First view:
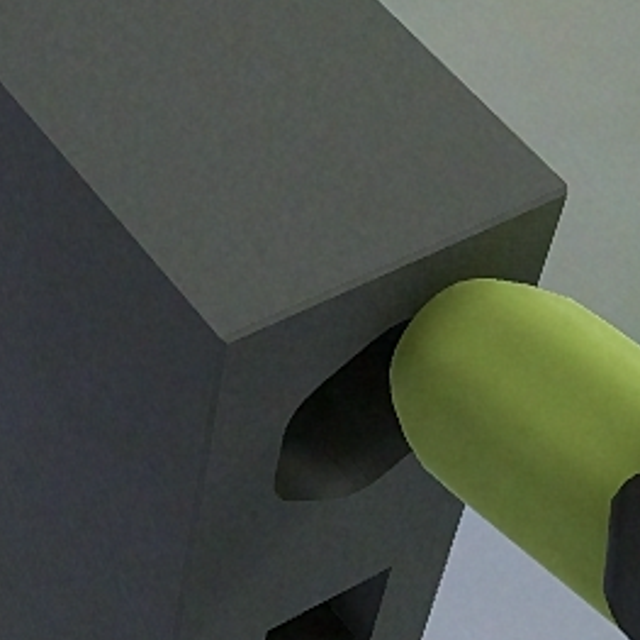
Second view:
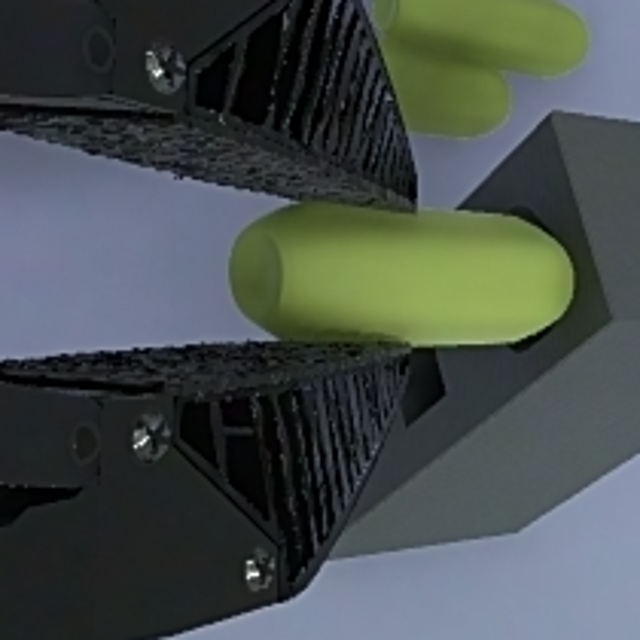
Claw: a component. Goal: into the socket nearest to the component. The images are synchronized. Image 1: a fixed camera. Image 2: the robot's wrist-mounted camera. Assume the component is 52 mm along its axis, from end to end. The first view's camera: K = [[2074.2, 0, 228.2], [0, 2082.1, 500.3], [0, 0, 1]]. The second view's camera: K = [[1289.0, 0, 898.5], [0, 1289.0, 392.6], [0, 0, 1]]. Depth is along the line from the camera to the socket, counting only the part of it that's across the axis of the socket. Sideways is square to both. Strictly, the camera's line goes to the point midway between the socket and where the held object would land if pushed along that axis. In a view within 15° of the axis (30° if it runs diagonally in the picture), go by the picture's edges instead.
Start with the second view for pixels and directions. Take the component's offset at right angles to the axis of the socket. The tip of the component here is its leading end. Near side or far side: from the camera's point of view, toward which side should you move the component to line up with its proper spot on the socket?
Far side
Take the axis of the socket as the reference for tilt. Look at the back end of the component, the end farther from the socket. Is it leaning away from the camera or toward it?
Toward it
